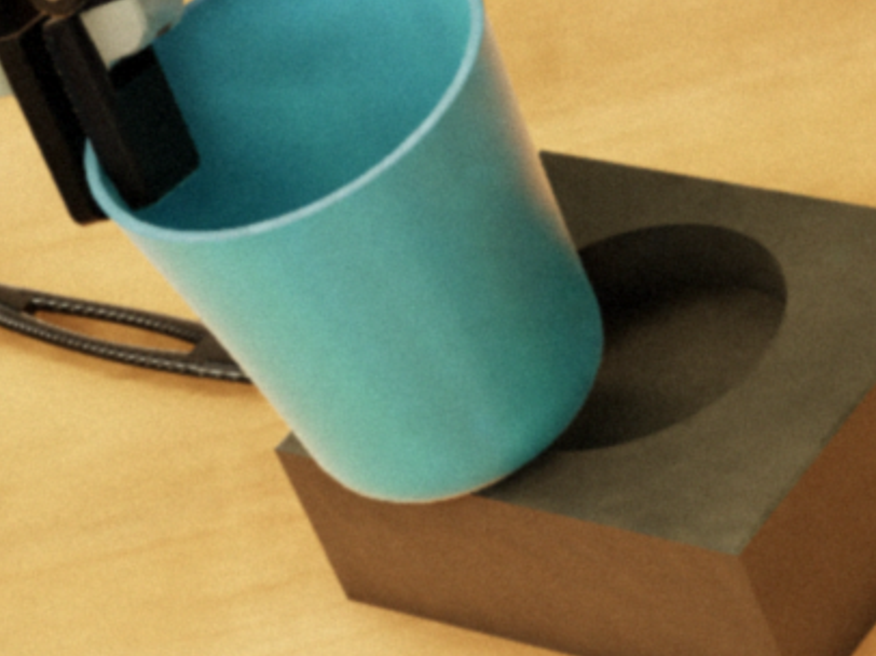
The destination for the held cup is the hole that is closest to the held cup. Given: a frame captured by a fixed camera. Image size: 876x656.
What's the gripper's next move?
Tilt the held cup's top 4° to the right and 3° away from the viewer, pivoting on its bottom. Shift the held cup 31.7 mm to the right and 1.9 mm away from the viewer. Then push it straight in.
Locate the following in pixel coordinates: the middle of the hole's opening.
(624,335)
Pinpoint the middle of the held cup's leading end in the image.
(467,398)
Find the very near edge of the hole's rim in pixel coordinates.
(668,427)
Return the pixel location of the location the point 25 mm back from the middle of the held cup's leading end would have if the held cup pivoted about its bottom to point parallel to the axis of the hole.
(421,298)
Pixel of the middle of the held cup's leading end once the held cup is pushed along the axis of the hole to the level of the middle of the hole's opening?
(472,409)
